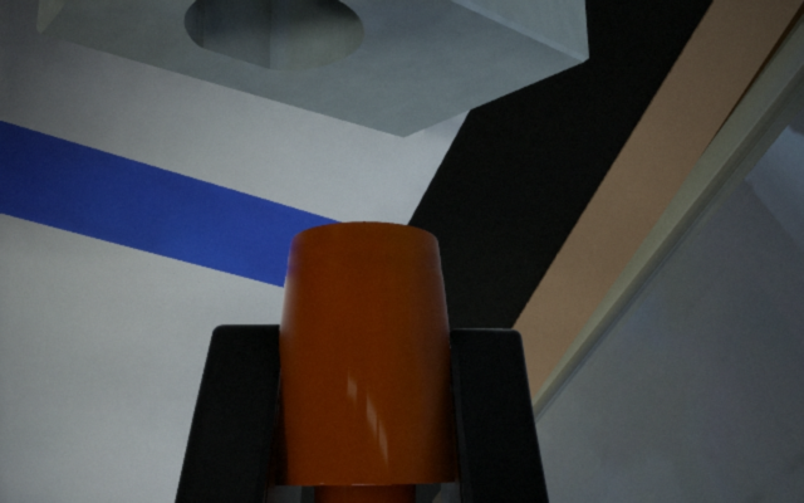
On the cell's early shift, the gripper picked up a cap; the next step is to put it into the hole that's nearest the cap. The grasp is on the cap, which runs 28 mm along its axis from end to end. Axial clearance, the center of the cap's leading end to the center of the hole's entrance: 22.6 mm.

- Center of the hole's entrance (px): (275, 31)
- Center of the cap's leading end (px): (364, 242)
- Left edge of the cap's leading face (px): (288, 241)
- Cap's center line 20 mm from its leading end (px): (365, 448)
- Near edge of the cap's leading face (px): (369, 220)
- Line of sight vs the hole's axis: 62 deg
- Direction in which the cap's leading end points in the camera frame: [-0.02, -0.96, 0.27]
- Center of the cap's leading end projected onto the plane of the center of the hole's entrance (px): (362, 35)
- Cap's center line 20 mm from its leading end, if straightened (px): (366, 448)
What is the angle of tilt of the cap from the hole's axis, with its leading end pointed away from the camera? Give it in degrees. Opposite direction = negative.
4
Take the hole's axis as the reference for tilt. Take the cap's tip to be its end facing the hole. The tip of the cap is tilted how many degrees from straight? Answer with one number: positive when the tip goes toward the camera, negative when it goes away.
-4°
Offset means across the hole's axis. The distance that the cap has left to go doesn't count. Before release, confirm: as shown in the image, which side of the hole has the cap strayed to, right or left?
Right
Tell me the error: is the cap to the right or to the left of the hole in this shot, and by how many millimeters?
To the right, 9 millimeters
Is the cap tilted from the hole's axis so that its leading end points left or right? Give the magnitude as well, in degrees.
Right, 1 deg
